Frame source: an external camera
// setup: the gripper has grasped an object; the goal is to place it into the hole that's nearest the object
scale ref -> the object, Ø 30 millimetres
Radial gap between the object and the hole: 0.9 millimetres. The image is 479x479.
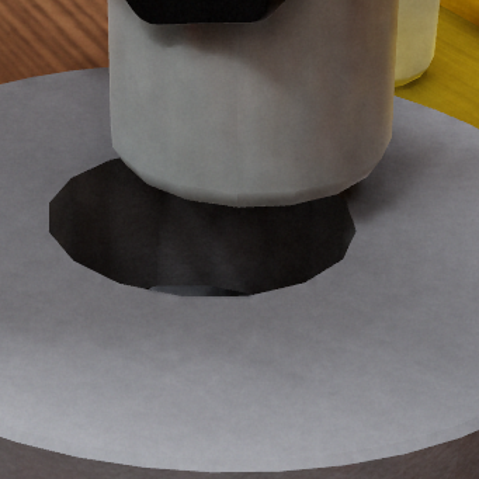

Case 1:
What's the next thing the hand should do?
Swing the object's top 2.2 degrees right, pivoting on its leading end. Shift the object 4.8 mm left and 9.1 mm towards the camera. Then slide it straight in.
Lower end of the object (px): (249,151)
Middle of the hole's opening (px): (200,216)
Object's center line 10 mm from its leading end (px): (250,66)
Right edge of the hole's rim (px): (356,225)
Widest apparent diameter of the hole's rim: 309 px
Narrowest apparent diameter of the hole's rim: 147 px
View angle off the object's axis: 64.9 degrees
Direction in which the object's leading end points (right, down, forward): [0.02, 0.92, 0.38]
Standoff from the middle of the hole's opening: 3.5 mm
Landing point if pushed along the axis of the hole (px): (247,180)
